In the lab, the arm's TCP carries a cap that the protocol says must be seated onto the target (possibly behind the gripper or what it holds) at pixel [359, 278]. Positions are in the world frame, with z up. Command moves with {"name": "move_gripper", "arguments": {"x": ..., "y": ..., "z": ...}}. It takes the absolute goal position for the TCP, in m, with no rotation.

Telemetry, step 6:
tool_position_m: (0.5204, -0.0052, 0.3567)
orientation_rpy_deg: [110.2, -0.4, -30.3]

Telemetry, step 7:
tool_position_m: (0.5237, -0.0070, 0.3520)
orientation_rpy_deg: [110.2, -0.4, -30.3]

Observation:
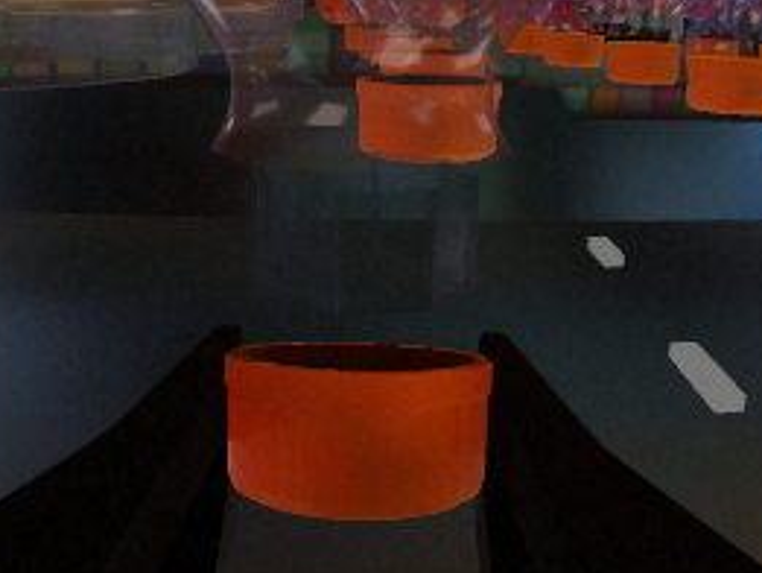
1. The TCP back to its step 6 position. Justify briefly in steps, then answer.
Now at (0.5237, -0.0070, 0.3520)
Move by (-0.0033, 0.0018, 0.0047)
x: 0.5237 - 0.0033 = 0.5204
y: -0.0070 + 0.0018 = -0.0052
z: 0.3520 + 0.0047 = 0.3567
=> {"name": "move_gripper", "arguments": {"x": 0.5204, "y": -0.0052, "z": 0.3567}}
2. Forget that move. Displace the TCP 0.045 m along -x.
{"name": "move_gripper", "arguments": {"x": 0.4787, "y": -0.0070, "z": 0.3520}}
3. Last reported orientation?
[110.2, -0.4, -30.3]
